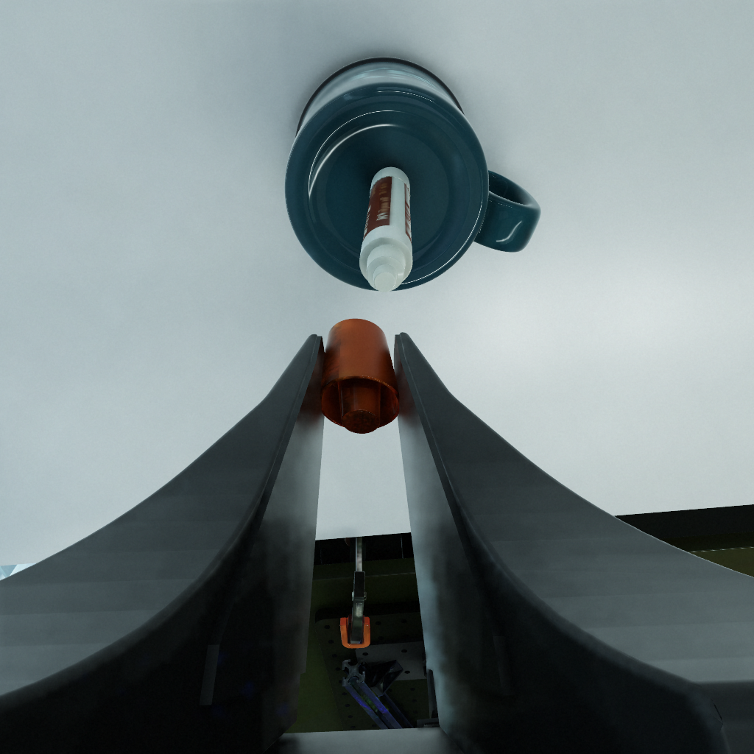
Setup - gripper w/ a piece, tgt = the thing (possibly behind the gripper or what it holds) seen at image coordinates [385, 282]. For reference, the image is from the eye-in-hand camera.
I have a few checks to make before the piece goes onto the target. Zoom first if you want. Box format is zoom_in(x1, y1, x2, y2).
zoom_in(210, 240, 420, 450)
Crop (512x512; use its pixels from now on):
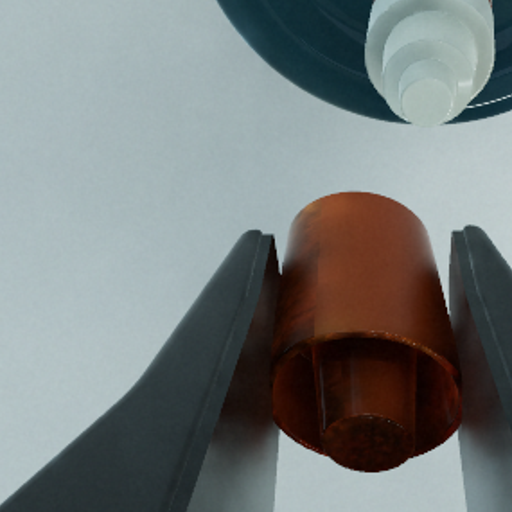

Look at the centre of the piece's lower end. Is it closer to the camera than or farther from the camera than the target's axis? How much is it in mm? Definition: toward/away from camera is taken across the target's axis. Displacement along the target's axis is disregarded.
Farther, 1.7 mm

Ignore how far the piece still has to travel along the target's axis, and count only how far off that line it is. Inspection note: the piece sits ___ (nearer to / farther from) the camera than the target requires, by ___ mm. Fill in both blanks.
Farther from, 1.7 mm

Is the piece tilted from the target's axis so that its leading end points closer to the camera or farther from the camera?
Closer

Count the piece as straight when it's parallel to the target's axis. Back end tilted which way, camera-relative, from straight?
Away from the camera.

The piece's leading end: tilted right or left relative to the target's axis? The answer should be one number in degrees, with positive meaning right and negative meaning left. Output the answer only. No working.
1

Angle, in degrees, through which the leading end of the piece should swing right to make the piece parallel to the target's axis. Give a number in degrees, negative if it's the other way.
-1
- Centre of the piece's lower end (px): [359, 244]
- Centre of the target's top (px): [427, 103]
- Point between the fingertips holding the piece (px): [356, 254]
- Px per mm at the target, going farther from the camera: 7.7
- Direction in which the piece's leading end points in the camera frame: [0.00, -0.73, 0.69]
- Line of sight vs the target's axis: 24 degrees
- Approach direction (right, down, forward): [-0.01, -0.55, 0.84]
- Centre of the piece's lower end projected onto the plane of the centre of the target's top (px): [363, 117]
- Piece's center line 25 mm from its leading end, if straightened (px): [355, 385]
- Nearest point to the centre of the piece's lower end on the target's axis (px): [435, 228]
